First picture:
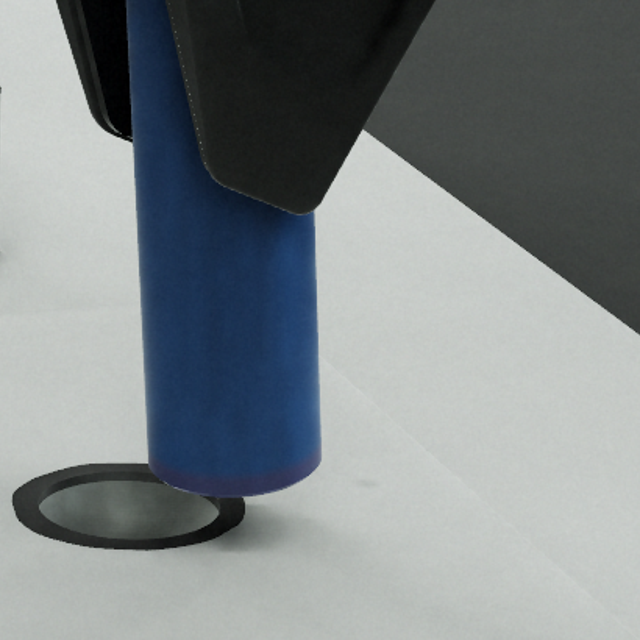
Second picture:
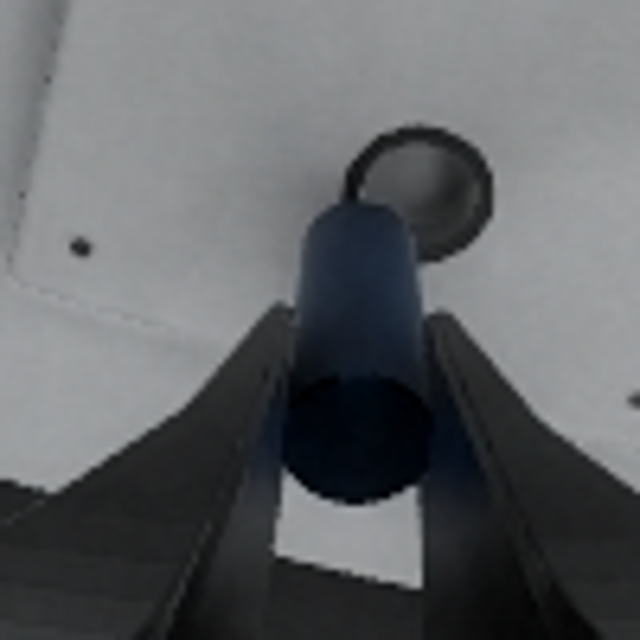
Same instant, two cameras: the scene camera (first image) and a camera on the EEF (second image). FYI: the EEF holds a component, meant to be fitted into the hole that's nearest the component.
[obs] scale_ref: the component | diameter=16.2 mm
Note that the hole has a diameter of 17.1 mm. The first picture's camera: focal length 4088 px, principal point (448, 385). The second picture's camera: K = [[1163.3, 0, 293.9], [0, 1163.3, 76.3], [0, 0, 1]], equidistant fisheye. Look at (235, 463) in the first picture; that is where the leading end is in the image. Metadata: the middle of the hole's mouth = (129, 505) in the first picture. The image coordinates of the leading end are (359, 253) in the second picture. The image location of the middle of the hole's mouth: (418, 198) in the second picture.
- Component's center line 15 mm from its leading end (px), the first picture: (229, 314)
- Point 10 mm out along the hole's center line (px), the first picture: (132, 405)
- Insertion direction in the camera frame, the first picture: [-0.06, 0.94, 0.34]
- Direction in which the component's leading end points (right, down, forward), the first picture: [0.02, 0.92, 0.40]
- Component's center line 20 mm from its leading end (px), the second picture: (358, 315)
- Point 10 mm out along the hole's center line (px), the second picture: (422, 230)
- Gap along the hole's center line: 5.8 mm
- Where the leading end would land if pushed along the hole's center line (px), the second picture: (359, 234)
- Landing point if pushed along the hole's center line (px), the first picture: (232, 521)
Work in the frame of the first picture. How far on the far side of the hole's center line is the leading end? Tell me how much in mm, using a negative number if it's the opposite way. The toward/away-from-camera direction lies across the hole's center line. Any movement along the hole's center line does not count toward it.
-3.1
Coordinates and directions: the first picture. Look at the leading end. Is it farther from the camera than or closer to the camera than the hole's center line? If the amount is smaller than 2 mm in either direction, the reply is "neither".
Closer
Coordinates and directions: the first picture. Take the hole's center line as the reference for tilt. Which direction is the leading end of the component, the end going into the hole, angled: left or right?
right
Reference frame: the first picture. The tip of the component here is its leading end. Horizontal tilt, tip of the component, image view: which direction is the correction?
Left
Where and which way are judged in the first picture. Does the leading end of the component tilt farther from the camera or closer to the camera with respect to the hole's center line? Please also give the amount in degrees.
3° farther
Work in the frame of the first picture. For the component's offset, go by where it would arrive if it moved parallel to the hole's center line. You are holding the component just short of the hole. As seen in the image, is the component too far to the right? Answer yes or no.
Yes
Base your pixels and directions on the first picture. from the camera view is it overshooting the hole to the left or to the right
to the right
